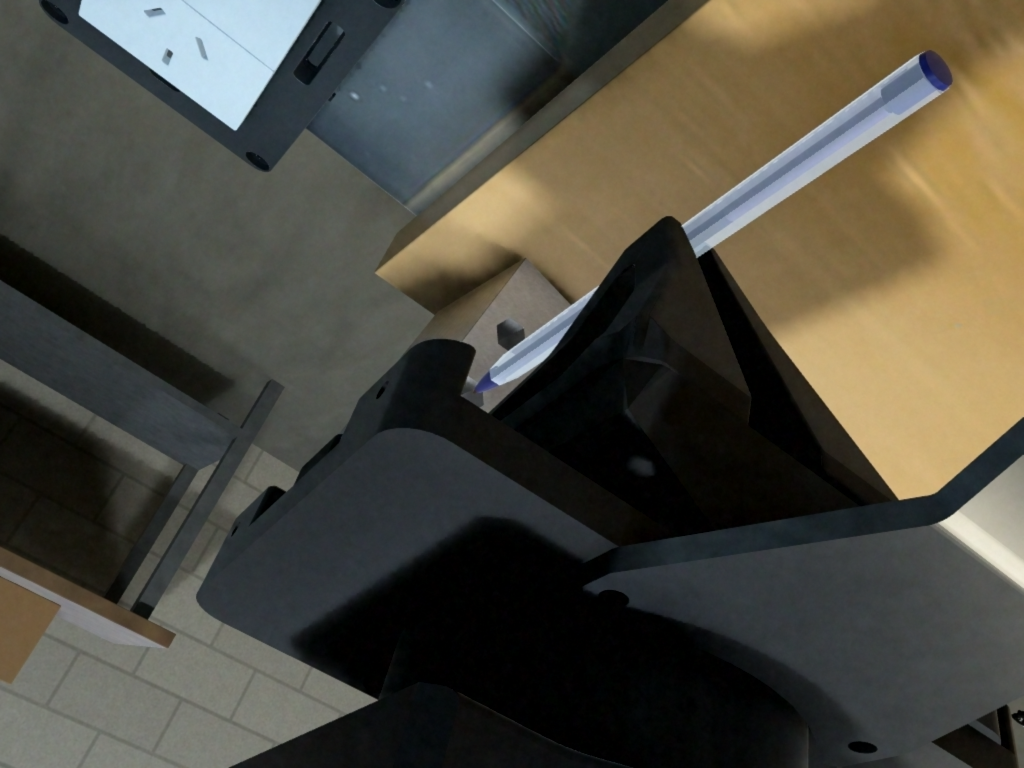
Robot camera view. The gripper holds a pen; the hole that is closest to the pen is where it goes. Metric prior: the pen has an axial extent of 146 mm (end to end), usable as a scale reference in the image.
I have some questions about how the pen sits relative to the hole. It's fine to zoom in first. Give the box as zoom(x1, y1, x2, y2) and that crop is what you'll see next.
zoom(400, 320, 550, 470)
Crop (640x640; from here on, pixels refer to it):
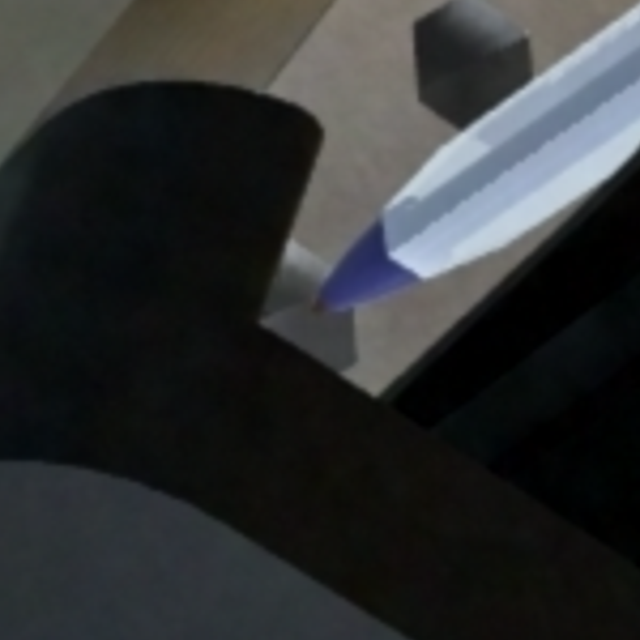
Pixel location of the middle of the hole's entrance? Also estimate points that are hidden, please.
[291, 318]
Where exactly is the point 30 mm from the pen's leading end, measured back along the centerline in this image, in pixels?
[565, 133]
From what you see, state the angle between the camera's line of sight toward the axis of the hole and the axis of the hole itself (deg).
33°
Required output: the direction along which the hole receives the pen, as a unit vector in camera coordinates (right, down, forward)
[-0.54, 0.23, 0.81]
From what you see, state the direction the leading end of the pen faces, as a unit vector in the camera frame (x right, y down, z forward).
[-0.53, 0.35, 0.77]
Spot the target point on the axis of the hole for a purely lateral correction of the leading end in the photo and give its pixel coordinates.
[341, 297]
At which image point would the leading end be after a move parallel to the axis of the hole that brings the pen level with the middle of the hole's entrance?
[265, 329]
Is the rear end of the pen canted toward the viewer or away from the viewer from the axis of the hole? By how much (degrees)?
Away, 3°
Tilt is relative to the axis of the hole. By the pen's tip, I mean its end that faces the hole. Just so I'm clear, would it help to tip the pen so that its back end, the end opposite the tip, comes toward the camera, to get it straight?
Yes
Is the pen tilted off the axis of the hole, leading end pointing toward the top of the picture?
No
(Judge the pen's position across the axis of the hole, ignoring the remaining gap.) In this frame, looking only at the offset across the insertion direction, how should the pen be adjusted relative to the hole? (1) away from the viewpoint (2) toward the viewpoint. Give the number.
1
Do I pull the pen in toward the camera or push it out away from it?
Push it out away from the camera, 2.2 mm.
